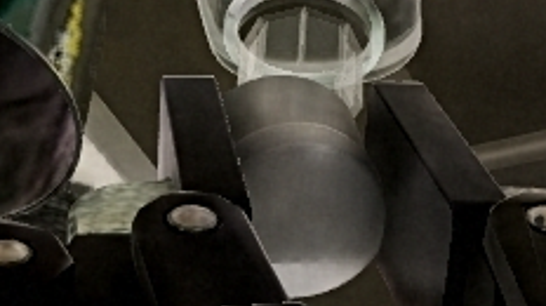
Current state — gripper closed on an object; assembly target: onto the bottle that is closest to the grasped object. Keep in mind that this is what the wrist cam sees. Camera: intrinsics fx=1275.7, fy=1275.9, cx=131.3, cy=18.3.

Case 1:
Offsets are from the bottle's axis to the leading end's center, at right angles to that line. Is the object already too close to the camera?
Yes
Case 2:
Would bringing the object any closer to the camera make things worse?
Yes
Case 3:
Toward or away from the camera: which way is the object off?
Toward the camera
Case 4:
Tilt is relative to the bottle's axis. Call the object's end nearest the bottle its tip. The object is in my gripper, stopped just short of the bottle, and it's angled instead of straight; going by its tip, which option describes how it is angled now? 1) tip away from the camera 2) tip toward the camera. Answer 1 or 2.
1
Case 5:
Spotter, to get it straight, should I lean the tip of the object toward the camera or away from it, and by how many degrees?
Toward the camera, 20°
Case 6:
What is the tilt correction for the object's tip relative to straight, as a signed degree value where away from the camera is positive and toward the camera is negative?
-20°
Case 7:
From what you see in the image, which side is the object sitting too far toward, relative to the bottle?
The left
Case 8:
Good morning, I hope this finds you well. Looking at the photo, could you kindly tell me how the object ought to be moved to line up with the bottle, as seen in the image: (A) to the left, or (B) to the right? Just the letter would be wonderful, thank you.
B
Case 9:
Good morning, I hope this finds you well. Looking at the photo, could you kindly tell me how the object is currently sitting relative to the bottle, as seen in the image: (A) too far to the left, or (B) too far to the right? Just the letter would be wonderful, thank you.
A
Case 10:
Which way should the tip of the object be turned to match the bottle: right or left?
Right
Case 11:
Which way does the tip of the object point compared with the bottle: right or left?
Left
